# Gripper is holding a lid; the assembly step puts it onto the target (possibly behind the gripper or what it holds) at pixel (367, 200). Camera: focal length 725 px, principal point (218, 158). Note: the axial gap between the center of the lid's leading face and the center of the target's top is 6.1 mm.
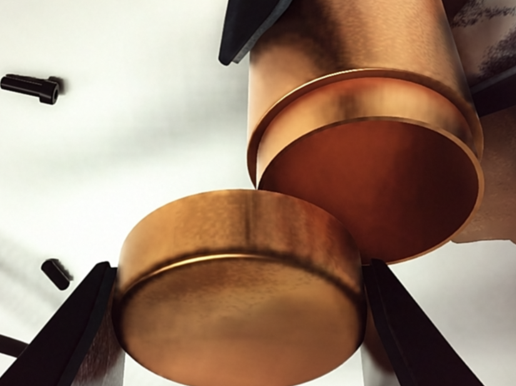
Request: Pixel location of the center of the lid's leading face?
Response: (239, 269)
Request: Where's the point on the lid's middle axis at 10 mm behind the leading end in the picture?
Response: (239, 331)
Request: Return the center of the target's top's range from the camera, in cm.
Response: 10.1 cm
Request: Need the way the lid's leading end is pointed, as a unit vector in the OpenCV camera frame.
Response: [0.02, -0.70, 0.71]
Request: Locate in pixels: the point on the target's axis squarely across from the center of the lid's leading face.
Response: (372, 234)
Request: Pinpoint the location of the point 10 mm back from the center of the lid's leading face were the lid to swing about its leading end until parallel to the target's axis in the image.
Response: (237, 331)
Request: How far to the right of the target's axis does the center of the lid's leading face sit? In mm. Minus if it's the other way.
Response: -18.0
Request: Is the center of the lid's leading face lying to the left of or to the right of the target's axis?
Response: Left
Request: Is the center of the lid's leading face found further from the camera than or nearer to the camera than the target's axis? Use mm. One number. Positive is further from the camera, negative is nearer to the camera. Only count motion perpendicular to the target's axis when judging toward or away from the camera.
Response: 6.5
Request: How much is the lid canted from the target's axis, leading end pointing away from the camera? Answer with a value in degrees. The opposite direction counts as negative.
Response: 0
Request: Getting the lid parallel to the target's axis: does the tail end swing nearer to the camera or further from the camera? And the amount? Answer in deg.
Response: 0°
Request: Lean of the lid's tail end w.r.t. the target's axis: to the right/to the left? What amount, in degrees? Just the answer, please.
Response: Right, 1°
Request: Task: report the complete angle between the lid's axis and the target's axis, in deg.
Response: 1°
